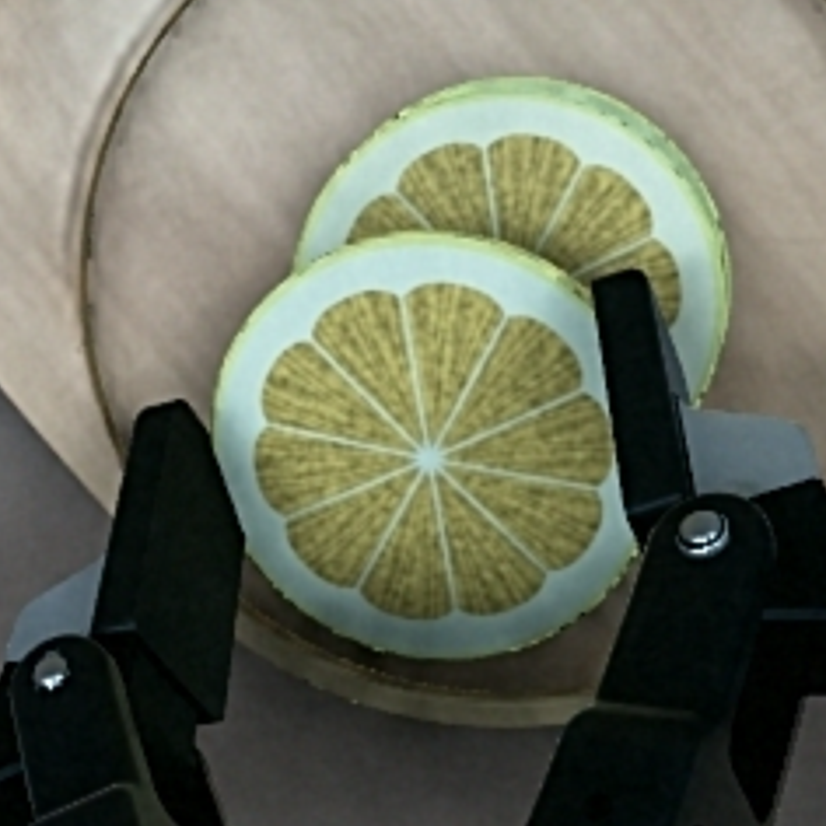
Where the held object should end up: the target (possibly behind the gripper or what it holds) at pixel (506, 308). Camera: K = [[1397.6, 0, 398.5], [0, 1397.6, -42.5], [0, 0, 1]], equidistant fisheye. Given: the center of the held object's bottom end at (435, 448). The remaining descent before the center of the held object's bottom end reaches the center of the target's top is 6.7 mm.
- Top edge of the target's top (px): (505, 87)
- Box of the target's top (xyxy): [289, 88, 723, 519]
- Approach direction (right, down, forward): [0.11, 0.13, 0.99]
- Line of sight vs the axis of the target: 7°
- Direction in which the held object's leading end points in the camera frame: [0.20, 0.02, 0.98]
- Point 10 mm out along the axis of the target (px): (503, 317)
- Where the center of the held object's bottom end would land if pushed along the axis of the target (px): (439, 437)

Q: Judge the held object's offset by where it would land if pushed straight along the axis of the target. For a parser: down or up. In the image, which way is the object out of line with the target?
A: down

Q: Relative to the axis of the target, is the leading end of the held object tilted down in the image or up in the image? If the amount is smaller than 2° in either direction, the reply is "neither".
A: Up

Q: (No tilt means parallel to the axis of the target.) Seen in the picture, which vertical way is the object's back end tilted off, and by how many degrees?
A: Down, 6°
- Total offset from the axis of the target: 19.8 mm
